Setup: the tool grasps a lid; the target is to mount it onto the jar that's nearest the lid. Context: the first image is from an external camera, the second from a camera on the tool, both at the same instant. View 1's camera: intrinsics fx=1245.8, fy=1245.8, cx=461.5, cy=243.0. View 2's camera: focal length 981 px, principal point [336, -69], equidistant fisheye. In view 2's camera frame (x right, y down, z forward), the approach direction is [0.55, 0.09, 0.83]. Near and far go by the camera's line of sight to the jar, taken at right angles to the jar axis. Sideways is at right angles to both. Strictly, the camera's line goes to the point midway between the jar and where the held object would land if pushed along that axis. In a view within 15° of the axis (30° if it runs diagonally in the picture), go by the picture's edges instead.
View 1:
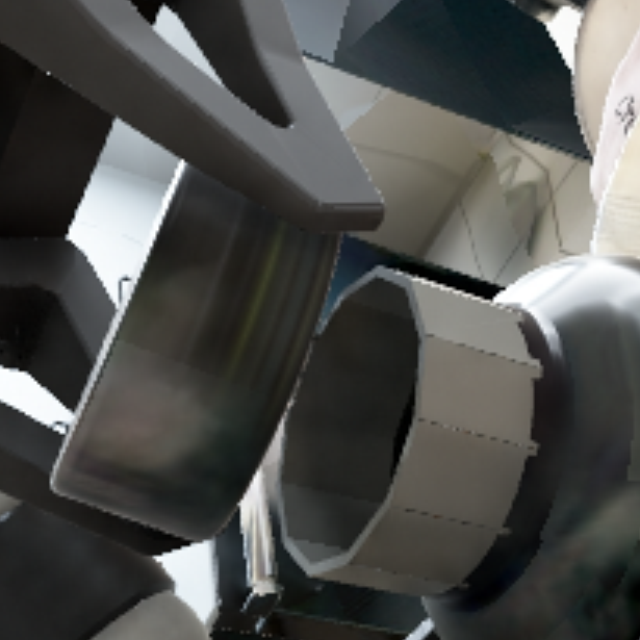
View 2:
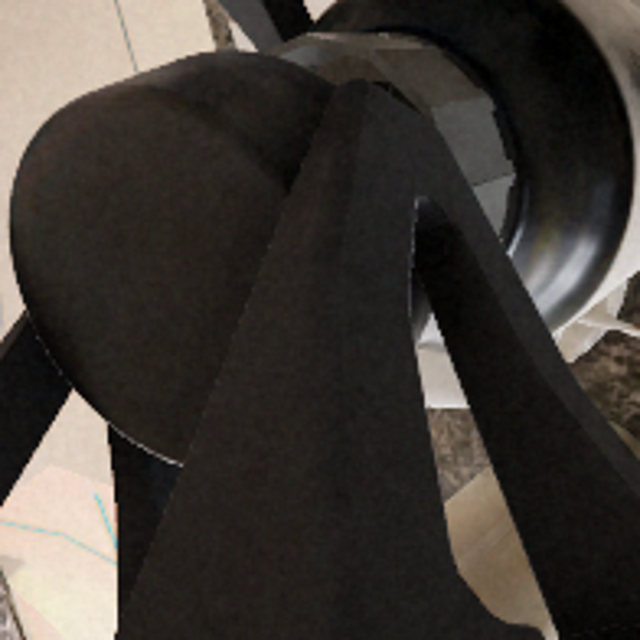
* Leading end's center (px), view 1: [272, 368]
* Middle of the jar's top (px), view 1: [342, 416]
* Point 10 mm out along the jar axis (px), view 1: [272, 399]
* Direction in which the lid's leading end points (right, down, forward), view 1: [0.89, 0.38, 0.24]
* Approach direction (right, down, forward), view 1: [0.85, 0.28, 0.45]
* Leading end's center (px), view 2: [260, 232]
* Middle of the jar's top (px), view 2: [314, 190]
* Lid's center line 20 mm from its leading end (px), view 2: [166, 298]
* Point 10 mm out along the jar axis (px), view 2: [268, 201]
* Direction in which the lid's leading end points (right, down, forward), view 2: [0.44, -0.10, 0.89]
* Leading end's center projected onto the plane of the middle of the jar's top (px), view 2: [310, 219]
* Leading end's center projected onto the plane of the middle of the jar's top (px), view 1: [346, 387]
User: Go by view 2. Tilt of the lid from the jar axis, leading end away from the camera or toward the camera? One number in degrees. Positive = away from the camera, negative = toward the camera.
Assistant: 3
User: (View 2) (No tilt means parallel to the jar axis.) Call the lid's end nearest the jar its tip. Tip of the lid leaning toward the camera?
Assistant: No
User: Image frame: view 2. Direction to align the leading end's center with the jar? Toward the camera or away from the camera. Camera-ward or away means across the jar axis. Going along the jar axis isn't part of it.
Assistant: Toward
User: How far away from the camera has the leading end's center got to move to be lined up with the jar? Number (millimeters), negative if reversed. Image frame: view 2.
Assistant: -1.9
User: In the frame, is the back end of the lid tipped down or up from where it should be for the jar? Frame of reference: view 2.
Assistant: down
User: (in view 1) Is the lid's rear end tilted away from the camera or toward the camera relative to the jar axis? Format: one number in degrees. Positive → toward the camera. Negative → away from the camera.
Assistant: -12
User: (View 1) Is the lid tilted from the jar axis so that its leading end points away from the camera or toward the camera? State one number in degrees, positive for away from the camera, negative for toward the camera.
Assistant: -12
